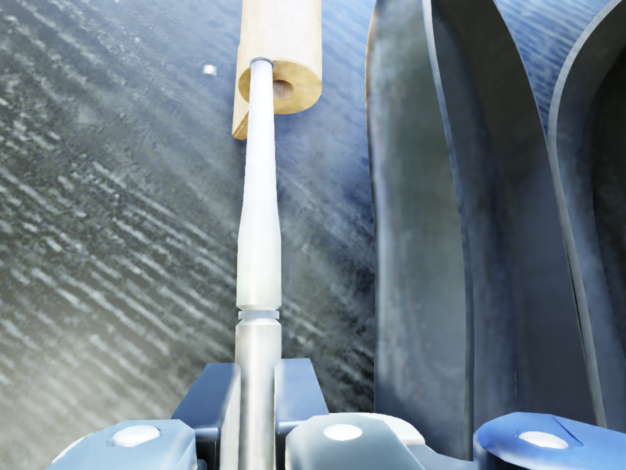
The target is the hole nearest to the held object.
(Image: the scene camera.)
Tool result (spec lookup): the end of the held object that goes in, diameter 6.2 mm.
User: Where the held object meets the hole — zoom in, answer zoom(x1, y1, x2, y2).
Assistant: zoom(110, 0, 360, 250)
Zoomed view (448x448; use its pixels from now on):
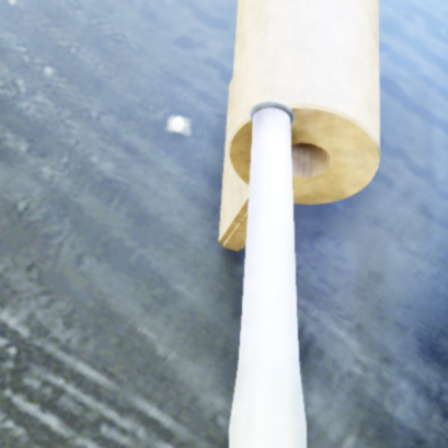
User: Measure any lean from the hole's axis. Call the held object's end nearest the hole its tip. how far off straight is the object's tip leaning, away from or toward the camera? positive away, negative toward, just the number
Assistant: -4.1°
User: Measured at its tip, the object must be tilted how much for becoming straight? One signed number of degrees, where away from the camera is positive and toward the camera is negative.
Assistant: +4.1°
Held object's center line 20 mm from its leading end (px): x=270, y=247
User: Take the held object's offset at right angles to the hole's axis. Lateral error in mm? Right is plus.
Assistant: -4.9 mm
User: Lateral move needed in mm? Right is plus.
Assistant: 4.9 mm
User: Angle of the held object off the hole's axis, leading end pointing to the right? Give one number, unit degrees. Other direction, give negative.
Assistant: -1.4
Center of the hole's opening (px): x=304, y=160
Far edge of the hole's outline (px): x=303, y=177
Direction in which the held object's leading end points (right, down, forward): [-0.02, -0.97, 0.24]
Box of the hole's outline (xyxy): [278, 143, 331, 177]
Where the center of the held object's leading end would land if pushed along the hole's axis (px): x=272, y=106
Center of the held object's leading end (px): x=271, y=113
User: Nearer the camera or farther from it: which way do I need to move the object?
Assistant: Farther from it.
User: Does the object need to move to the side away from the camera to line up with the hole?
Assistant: Yes
